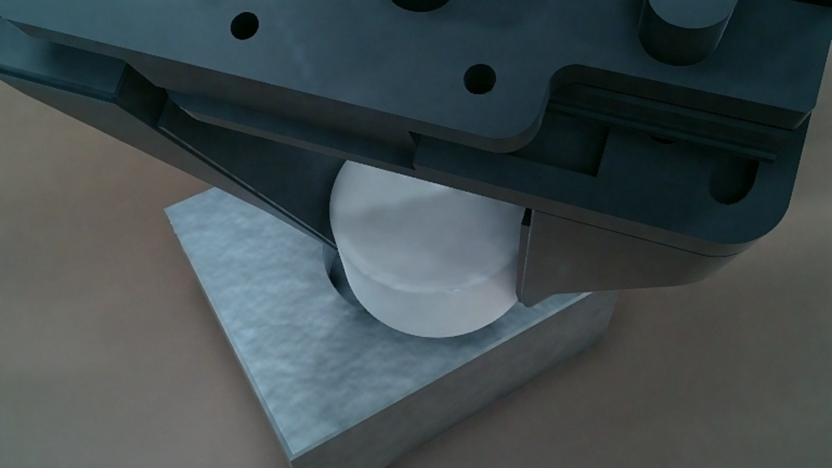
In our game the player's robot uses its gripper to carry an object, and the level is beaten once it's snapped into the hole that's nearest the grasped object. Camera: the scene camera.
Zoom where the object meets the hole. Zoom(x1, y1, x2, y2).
zoom(260, 70, 650, 460)
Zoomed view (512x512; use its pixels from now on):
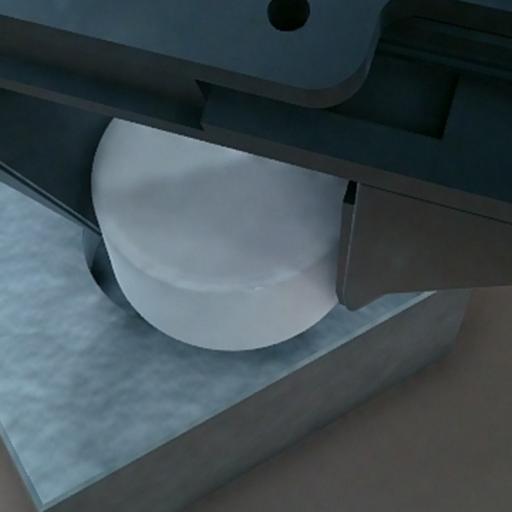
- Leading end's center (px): (234, 234)
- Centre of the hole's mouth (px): (204, 227)
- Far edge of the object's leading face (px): (229, 132)
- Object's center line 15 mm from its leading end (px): (228, 183)
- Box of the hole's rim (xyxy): [82, 138, 326, 332]
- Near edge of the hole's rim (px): (206, 333)
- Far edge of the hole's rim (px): (202, 137)
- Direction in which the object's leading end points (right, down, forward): [0.08, 0.50, 0.86]
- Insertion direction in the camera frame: [0.03, 0.62, 0.79]
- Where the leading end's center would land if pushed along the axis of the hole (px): (234, 266)
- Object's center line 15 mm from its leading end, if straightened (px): (233, 172)
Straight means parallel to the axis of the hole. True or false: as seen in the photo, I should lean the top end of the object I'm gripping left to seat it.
False
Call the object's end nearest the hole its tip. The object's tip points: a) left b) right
b
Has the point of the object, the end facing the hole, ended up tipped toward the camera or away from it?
Away from it
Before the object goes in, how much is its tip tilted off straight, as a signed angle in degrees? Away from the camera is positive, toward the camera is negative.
+8°
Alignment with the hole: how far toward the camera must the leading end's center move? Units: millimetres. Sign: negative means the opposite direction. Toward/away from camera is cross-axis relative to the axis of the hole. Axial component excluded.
-8.1
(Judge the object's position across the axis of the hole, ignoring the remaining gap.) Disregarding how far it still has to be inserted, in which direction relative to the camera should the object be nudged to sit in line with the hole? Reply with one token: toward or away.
away
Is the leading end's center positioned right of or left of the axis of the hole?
Right
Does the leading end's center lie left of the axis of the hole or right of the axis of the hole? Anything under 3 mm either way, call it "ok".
Right
